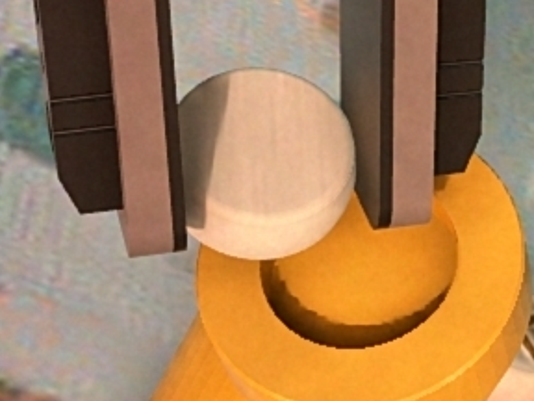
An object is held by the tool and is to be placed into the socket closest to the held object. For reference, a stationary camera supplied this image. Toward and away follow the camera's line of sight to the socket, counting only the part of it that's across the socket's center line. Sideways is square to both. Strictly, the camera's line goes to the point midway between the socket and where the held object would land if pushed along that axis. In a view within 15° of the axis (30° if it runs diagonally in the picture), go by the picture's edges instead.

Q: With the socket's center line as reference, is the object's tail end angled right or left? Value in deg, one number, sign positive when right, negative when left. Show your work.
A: Leading end at [256, 183]
10 mm back along its center line: [261, 141]
If it were straight, that would be at [238, 142]
The difference has a component of 21.9 px right
At about 8.19 px/mm, that's 21.9 / 8.19 = 2.7 mm
Its tail end leans asin(2.7 / 10) = 16° that way, so its leading end points left
=> 16
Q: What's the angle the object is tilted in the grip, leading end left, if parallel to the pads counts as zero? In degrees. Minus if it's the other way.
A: 1
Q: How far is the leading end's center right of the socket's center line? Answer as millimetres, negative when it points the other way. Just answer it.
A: -8.7
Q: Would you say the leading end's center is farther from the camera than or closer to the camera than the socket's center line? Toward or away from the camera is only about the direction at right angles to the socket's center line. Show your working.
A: Leading end at [256, 183], socket at [359, 258]
Gap along the axis ≈ 5.6 mm
Pushed straight in, it lands at [265, 205]
Its miss has a component of 82.6 px farther from the camera
Scale that way ≈ 6.63 px/mm
Offset = 82.6 / 6.63 = 12.5 mm
=> Farther
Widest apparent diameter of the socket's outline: 202 px
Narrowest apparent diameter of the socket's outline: 173 px
